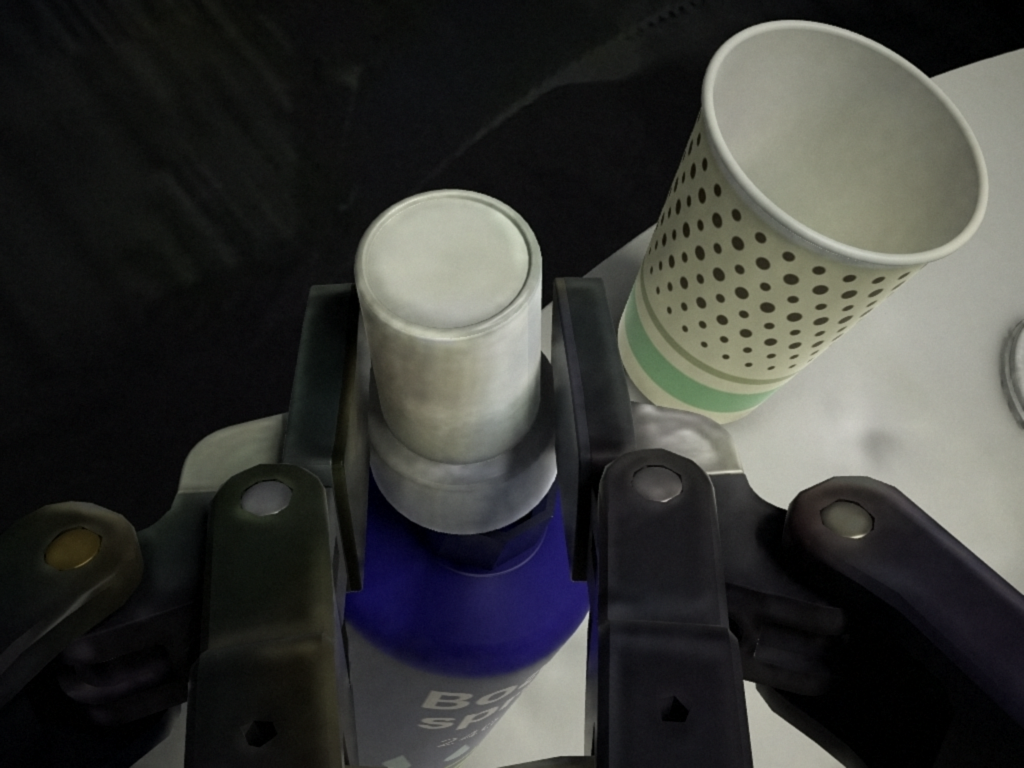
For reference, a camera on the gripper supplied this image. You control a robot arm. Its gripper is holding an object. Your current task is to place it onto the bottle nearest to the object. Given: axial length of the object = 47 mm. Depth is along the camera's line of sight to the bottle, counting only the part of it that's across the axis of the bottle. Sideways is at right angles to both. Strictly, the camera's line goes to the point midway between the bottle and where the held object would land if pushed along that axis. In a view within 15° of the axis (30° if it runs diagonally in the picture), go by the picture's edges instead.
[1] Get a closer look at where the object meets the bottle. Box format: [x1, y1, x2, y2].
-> [290, 110, 810, 630]
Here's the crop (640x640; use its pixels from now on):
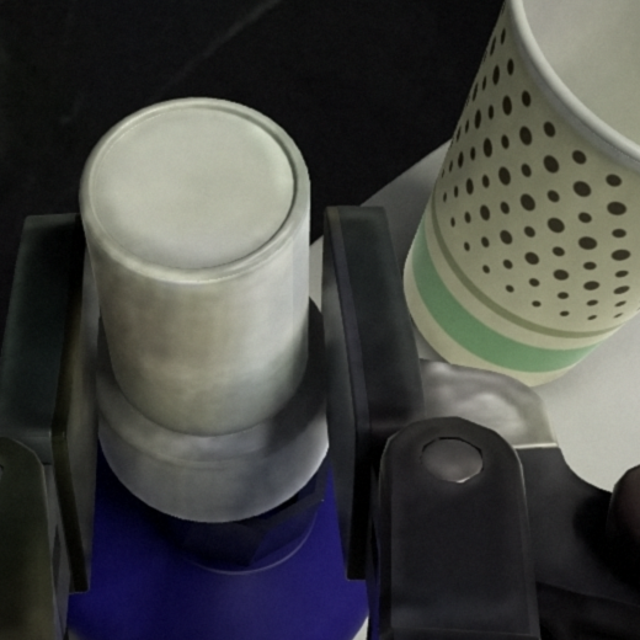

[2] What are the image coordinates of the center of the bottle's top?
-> (247, 446)

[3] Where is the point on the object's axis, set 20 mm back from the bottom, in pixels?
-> (208, 331)

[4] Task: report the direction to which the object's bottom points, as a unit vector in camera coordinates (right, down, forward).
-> [0.00, 0.51, 0.86]

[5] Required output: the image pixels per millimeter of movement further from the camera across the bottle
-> 6.9

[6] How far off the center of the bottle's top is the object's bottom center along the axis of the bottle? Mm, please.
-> 6.0 mm

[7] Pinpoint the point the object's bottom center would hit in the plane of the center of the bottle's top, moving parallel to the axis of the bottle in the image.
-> (206, 437)

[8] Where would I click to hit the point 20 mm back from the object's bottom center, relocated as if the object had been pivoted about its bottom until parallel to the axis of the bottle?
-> (251, 329)

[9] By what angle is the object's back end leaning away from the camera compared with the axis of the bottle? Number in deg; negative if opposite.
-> -6.4

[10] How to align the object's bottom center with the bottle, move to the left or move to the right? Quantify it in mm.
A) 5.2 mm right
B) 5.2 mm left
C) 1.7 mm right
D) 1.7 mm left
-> A

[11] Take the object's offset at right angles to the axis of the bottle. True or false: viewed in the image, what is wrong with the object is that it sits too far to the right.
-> False

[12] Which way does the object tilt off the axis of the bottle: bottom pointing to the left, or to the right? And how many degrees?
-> 12.0 degrees right

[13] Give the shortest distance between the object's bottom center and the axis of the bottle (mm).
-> 5.4
